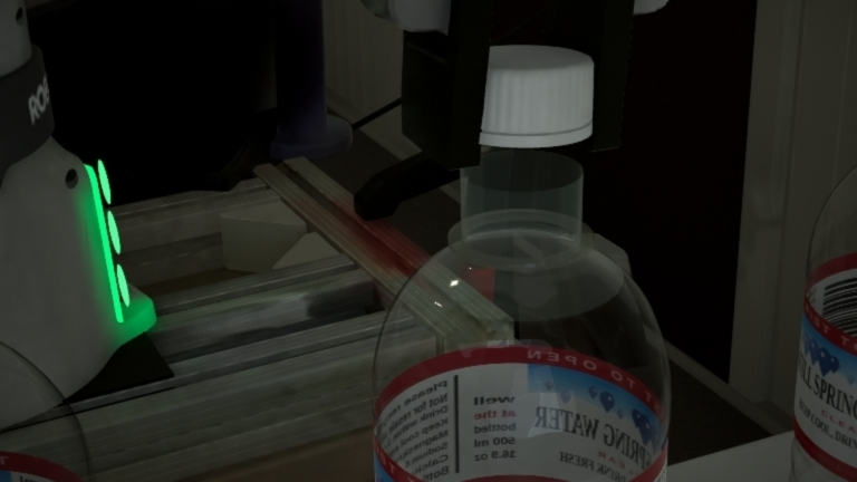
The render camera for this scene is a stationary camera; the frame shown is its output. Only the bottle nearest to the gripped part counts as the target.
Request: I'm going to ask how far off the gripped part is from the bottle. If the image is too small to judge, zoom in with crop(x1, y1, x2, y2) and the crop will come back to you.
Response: crop(410, 10, 720, 320)
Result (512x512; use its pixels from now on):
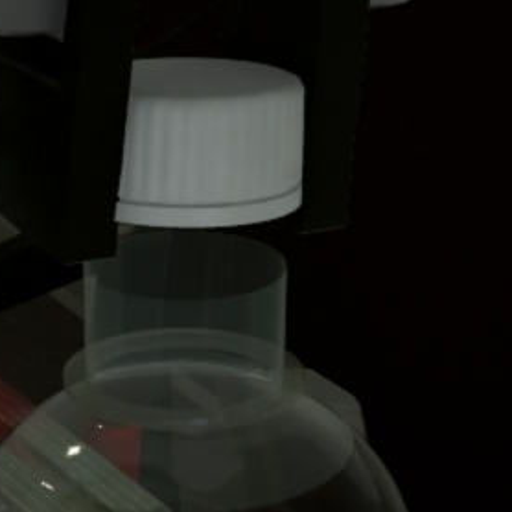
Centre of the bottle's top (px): x=183, y=370
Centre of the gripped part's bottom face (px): x=183, y=198
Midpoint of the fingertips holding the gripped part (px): x=160, y=216
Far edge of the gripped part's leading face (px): x=183, y=171
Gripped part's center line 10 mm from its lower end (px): x=185, y=116
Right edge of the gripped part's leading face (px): x=302, y=200
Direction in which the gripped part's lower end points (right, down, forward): [0.00, 0.95, 0.32]
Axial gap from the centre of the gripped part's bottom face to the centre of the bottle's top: 20.5 mm
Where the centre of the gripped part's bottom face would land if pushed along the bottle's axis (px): x=182, y=356
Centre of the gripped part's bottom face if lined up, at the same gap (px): x=184, y=210

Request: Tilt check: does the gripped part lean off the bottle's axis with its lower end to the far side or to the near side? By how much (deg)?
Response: Near side, 5 deg

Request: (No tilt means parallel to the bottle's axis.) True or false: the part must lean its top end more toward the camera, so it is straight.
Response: True

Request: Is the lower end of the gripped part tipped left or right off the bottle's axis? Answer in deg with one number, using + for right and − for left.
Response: -1

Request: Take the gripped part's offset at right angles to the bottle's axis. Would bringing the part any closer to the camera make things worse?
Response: No
